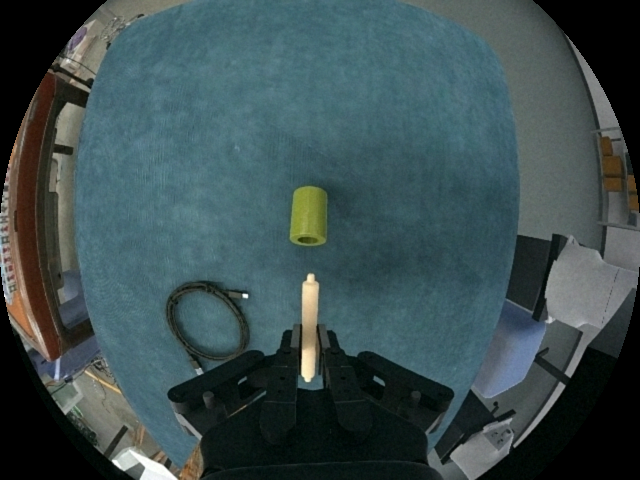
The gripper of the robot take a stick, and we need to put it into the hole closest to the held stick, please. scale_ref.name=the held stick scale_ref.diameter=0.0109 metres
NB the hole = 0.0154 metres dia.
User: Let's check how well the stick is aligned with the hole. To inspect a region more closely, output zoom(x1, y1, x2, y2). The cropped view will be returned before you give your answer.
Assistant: zoom(260, 220, 380, 340)
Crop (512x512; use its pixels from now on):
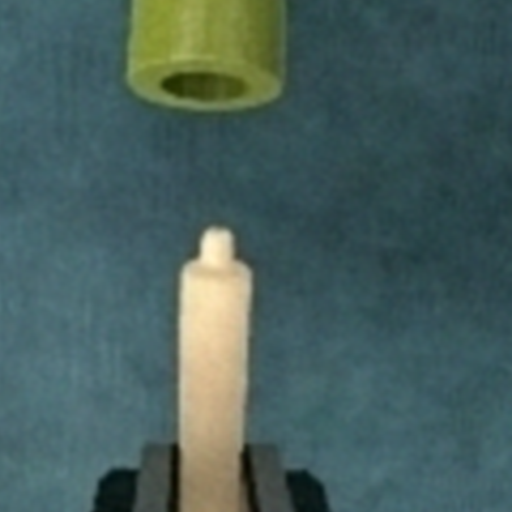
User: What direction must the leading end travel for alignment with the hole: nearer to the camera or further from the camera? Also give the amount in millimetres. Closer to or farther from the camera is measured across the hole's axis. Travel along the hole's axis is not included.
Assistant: Hard to tell from this view: probably between 1 mm nearer and 9 mm further. I'd look again from closer, or from another side.
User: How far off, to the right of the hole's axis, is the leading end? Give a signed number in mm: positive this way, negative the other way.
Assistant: +3
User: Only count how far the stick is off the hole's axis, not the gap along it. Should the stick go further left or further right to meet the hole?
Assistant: left
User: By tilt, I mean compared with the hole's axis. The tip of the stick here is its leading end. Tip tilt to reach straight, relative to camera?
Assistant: 29° away from the camera.
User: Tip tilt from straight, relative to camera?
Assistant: 29° toward the camera.
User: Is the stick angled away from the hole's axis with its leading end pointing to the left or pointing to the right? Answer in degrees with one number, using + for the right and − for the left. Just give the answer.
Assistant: 0
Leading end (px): (217, 231)
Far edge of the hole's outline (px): (204, 101)
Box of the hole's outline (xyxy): [159, 71, 250, 101]
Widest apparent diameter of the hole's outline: 92 px
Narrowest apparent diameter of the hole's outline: 29 px
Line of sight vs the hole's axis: 71°
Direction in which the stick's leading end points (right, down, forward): [0.05, -0.98, -0.17]
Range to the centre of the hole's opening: 16.0 cm
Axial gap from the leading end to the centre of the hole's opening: 26 mm
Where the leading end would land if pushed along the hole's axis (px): (223, 77)
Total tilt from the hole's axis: 29°
